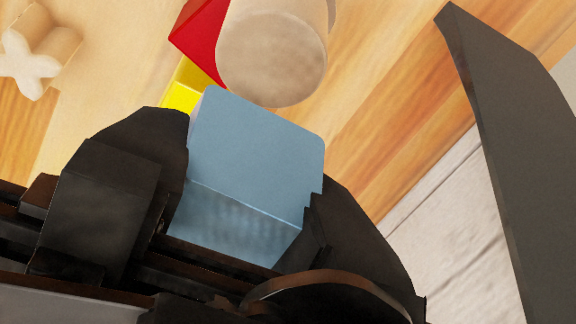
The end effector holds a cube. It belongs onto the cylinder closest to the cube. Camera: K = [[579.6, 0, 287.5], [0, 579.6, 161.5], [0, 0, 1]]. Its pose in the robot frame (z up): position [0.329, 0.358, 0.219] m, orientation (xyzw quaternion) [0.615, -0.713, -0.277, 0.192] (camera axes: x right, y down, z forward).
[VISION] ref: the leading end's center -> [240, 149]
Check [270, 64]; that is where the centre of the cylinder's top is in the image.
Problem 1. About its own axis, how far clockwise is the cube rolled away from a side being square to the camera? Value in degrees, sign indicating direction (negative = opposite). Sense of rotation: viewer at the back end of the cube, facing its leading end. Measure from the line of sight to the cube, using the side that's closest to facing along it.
17.3
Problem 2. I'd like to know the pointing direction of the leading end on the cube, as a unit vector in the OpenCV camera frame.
[0.09, -0.70, 0.71]
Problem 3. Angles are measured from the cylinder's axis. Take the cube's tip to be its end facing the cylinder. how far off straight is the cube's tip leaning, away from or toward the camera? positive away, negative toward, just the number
-5.6°
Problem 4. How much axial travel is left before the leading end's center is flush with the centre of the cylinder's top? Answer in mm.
19 mm
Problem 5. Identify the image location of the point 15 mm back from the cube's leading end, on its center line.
[230, 195]
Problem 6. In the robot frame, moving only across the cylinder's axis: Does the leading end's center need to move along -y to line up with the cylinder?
yes
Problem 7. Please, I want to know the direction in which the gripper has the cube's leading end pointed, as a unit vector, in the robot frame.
[0.09, -0.04, -1.00]
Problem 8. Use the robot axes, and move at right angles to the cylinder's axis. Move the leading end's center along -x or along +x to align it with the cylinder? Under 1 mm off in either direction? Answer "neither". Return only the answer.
+x
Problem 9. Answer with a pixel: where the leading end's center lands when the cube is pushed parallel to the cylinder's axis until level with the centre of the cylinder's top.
[250, 105]
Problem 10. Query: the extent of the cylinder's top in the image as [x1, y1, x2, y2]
[214, 11, 326, 110]
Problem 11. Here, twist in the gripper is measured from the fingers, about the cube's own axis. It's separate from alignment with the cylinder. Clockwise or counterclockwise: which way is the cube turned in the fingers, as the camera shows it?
clockwise
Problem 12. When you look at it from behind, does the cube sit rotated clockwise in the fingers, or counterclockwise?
clockwise
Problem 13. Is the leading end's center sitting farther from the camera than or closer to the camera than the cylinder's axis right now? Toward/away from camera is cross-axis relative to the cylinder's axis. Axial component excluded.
farther
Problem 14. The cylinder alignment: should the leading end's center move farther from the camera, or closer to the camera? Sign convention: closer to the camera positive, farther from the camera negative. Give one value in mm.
14
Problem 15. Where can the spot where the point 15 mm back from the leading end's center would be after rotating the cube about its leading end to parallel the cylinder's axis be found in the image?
[231, 190]
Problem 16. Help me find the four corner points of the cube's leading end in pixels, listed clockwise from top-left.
[209, 80], [325, 138], [266, 205], [162, 159]
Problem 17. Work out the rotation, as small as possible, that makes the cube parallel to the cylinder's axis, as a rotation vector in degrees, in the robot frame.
[2, 5, 0]
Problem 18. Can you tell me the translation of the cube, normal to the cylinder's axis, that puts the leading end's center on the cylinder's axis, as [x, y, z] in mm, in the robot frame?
[11.5, -7.8, 0.0]
